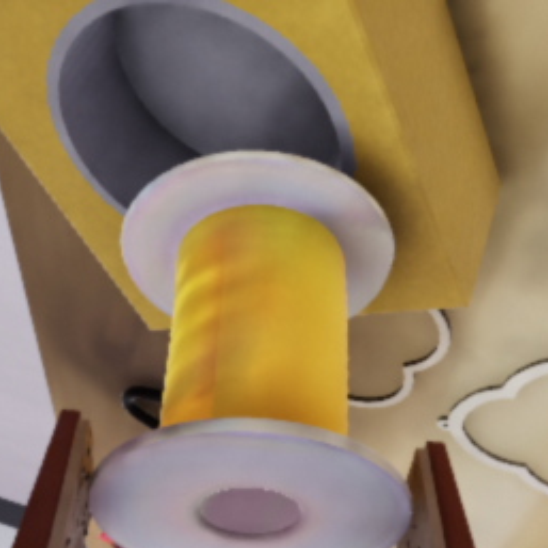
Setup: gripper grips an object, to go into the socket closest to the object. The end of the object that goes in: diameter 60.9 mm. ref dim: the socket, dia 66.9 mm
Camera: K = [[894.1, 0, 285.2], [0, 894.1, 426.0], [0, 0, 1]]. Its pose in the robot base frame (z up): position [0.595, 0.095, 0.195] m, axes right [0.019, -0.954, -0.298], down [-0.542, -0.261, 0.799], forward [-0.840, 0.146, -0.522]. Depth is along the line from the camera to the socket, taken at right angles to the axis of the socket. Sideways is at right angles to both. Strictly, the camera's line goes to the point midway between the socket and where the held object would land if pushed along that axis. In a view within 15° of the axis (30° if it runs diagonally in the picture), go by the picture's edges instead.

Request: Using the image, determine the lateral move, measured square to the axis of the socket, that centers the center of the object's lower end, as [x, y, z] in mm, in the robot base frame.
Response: [13.5, 19.0, 0.0]

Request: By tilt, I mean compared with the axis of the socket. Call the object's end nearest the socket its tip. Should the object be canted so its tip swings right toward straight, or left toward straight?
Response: Right

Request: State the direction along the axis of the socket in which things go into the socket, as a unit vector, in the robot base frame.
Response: [0.00, 0.00, -1.00]

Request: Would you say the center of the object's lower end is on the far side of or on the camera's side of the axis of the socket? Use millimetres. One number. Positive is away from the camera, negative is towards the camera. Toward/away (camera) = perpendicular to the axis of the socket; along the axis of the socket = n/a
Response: +5.6

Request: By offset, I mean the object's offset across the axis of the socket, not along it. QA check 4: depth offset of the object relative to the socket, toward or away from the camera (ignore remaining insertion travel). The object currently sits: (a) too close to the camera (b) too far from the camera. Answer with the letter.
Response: b

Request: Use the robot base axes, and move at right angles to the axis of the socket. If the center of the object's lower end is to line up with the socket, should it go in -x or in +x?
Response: +x

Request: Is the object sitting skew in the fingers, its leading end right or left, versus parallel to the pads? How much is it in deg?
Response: 0°
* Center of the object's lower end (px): (257, 252)
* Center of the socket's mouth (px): (197, 143)
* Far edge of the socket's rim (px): (160, 232)
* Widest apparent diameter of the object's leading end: 273 px
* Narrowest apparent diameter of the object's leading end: 186 px
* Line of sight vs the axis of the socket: 45°
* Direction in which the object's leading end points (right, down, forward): [0.03, -0.85, 0.52]
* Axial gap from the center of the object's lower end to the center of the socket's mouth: 15.0 mm
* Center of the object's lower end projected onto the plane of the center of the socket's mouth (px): (277, 207)
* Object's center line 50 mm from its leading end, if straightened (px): (177, 430)
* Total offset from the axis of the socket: 23.3 mm
